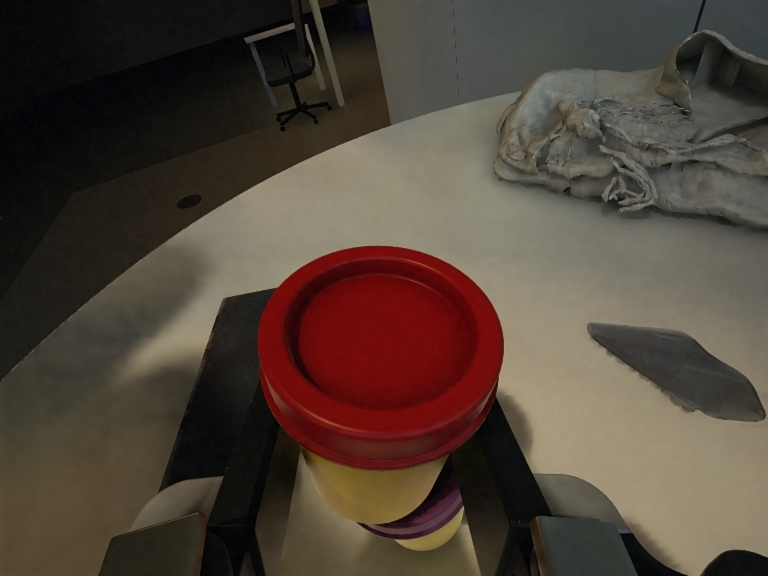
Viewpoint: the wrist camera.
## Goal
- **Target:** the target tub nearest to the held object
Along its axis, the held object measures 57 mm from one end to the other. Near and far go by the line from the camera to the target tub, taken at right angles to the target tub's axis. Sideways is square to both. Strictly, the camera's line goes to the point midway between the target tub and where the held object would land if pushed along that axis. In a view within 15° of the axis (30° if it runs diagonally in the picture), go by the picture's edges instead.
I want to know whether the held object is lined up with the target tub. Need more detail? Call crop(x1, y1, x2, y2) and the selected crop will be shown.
crop(70, 146, 500, 576)
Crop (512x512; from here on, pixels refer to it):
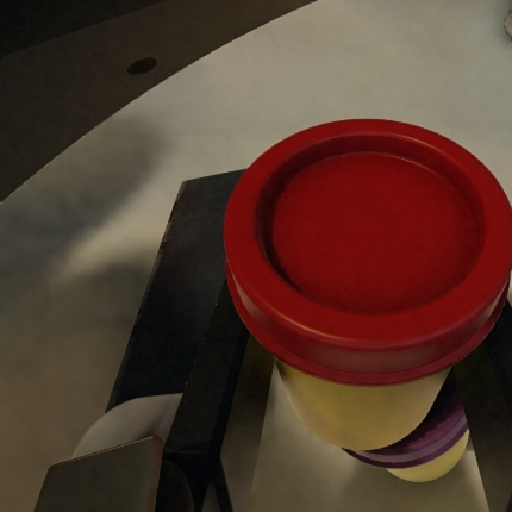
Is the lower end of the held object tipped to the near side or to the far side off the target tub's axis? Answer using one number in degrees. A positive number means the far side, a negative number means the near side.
+7
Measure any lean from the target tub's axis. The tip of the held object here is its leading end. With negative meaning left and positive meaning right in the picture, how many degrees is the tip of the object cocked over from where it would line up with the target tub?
-12°
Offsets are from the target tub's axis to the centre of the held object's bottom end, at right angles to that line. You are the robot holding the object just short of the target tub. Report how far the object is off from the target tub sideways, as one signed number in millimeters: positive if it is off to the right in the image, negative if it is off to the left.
-7.3 mm
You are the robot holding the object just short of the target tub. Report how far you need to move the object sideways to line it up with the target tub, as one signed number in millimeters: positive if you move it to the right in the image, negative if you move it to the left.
+7.3 mm
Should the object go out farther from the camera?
Yes
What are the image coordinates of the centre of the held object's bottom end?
[362, 363]
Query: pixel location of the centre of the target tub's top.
[390, 354]
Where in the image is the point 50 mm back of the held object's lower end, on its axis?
[370, 234]
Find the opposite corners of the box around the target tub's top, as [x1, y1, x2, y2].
[307, 279, 479, 454]
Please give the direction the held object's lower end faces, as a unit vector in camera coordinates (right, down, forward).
[-0.04, 0.71, 0.70]
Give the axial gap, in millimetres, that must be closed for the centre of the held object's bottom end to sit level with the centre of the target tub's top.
16.0 mm
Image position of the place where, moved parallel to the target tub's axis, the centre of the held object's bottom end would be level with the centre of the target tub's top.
[375, 389]
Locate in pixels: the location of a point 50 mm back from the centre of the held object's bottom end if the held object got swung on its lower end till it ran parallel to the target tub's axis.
[294, 233]
